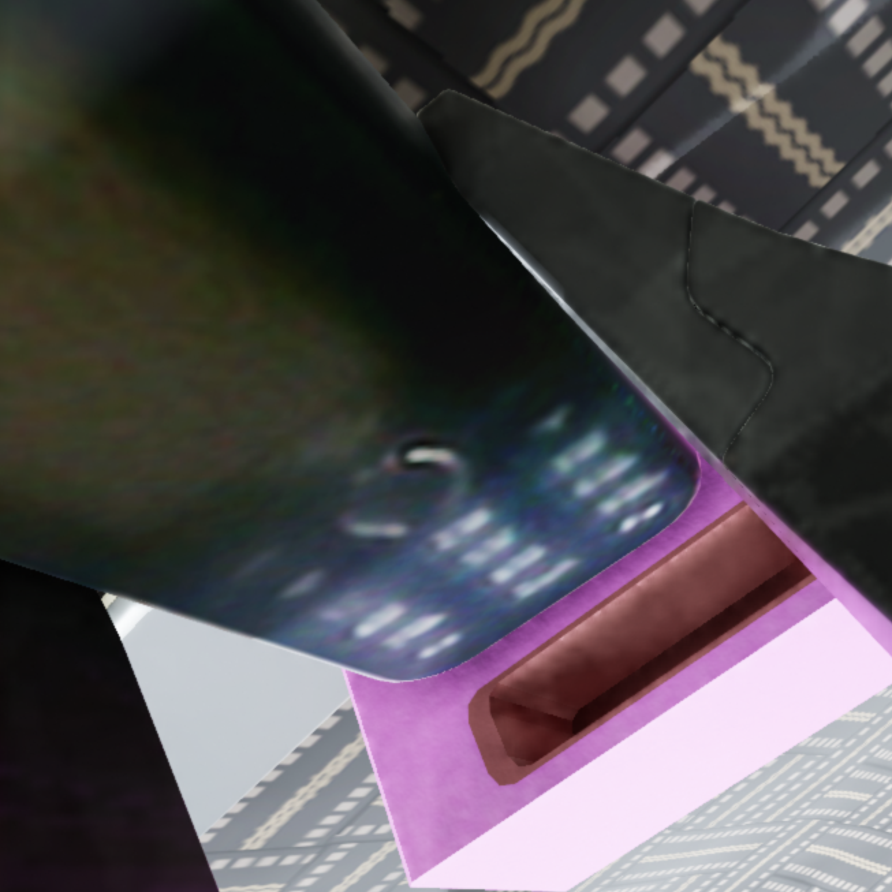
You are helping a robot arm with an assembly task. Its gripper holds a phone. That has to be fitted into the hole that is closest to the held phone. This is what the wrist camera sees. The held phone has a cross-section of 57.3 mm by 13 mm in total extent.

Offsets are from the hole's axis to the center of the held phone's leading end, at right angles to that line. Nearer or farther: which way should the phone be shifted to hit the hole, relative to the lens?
Nearer

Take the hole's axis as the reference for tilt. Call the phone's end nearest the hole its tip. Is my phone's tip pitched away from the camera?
Yes.

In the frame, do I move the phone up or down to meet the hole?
down

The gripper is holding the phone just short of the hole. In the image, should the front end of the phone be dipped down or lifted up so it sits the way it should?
up
